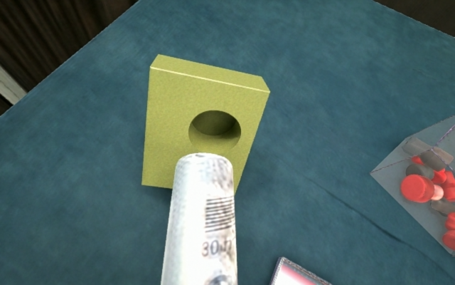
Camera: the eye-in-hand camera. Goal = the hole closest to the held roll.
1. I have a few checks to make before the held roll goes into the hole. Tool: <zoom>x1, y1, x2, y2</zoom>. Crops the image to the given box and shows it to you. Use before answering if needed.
<zoom>90, 25, 350, 285</zoom>
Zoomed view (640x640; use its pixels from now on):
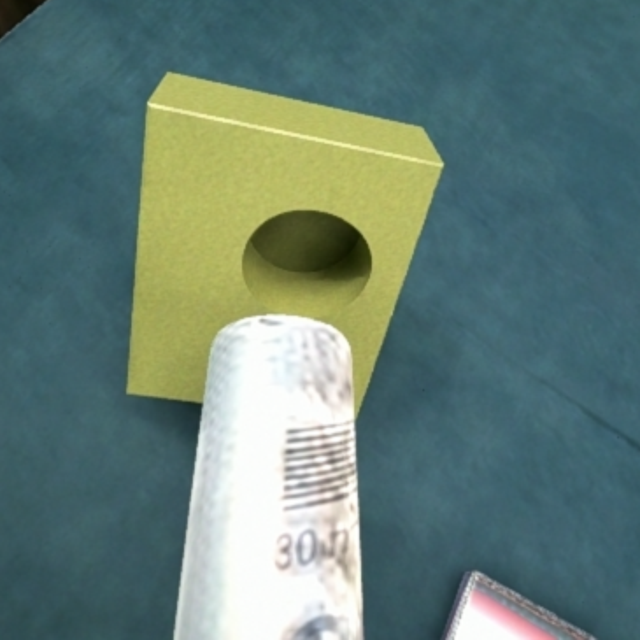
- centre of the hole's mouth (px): [307, 267]
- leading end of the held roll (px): [281, 345]
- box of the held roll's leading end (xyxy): [213, 312, 349, 373]
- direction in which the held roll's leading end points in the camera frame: [-0.01, -0.85, 0.53]
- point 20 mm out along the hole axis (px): [309, 305]
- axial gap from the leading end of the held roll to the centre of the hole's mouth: 29.1 mm
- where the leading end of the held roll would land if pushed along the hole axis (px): [282, 284]
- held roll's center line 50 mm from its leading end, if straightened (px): [280, 511]
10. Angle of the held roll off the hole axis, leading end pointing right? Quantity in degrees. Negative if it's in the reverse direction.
3
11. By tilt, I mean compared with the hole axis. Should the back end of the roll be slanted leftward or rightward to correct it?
It should be slanted rightward.
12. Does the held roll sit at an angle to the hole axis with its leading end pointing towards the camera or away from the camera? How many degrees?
towards, 25°
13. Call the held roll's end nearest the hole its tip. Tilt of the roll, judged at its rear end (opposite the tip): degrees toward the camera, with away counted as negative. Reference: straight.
-25°
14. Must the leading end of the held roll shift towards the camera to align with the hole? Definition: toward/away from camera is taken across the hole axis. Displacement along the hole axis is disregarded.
yes
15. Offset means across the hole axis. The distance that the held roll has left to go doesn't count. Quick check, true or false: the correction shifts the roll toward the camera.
True
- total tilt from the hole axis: 25°
